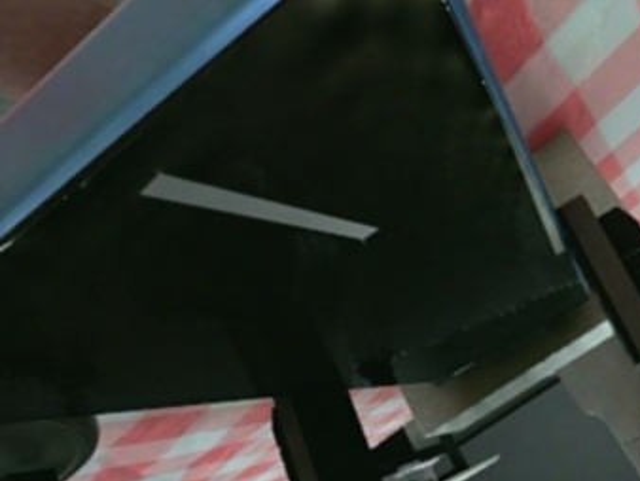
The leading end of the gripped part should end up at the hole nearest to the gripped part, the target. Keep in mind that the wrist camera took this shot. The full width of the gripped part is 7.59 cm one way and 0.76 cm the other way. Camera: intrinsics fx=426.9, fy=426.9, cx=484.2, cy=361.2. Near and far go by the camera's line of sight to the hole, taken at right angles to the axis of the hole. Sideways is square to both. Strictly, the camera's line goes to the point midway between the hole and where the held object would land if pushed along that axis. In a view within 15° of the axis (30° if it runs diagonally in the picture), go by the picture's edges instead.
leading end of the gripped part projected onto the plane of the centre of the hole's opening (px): (509, 335)
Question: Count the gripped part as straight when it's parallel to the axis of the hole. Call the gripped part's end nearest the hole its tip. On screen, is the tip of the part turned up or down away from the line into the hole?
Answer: up
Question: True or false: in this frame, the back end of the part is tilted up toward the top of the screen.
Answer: False
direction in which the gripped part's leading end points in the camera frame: [0.30, 0.00, 0.96]
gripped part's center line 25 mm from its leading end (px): (491, 331)
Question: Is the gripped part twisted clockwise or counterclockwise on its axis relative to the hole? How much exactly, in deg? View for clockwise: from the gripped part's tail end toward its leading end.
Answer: 6 degrees clockwise
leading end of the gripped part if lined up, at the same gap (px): (500, 333)
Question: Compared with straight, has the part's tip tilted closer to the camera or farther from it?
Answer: Farther from the camera.
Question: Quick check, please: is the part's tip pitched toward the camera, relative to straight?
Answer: No
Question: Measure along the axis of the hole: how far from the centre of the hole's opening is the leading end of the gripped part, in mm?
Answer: Can't tell exactly at this size: probably 0 to 16 mm. A closer look would settle it.
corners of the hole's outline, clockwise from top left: (427, 372), (572, 272), (584, 290), (436, 389)
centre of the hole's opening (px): (501, 334)
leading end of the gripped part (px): (508, 335)
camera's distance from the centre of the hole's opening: 18.5 cm
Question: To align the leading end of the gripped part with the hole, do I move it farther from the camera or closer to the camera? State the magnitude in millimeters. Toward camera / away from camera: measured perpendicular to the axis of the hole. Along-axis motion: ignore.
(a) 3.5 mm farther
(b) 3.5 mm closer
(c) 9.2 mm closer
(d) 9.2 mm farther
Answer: a
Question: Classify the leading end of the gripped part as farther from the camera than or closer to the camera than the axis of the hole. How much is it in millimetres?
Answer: 3.5 mm closer
